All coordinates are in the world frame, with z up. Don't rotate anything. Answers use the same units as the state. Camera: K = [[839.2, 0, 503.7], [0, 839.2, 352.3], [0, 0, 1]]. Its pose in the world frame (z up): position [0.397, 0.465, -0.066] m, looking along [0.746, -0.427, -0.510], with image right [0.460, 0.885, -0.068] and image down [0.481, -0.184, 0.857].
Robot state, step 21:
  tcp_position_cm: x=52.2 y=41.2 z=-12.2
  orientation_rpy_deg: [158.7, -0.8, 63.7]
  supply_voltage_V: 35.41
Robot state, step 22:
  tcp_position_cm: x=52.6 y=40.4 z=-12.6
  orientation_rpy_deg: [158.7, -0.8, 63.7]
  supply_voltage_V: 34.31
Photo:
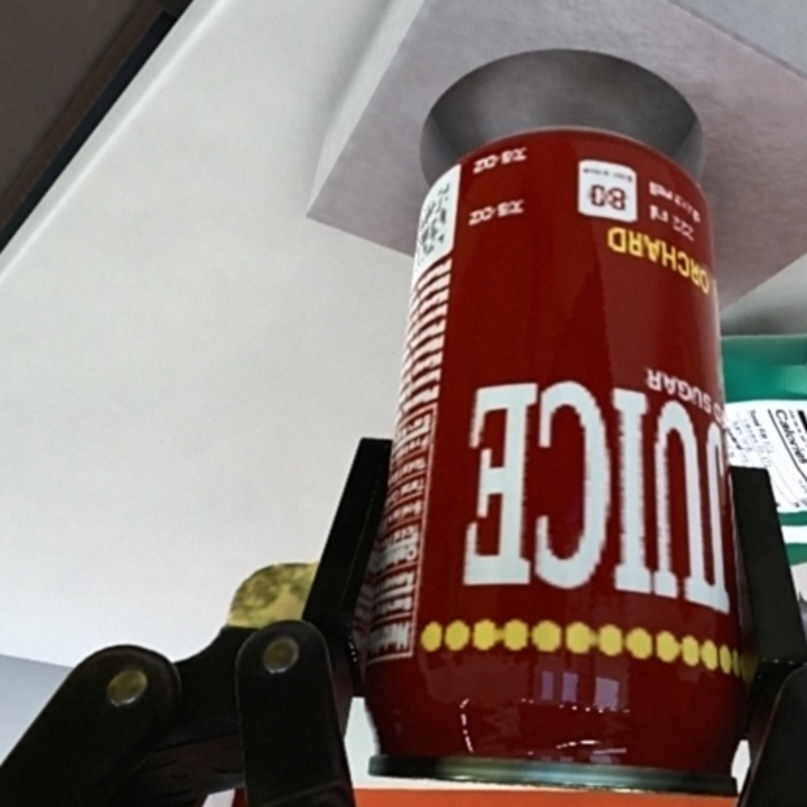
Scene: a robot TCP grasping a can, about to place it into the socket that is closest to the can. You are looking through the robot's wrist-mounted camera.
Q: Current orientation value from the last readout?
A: [158.7, -0.8, 63.7]

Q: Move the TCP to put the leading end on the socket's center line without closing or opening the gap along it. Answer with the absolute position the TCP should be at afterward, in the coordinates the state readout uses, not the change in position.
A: x=52.4 y=40.3 z=-12.6

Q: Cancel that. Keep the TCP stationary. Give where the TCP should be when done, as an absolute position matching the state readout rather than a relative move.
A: x=52.6 y=40.4 z=-12.6
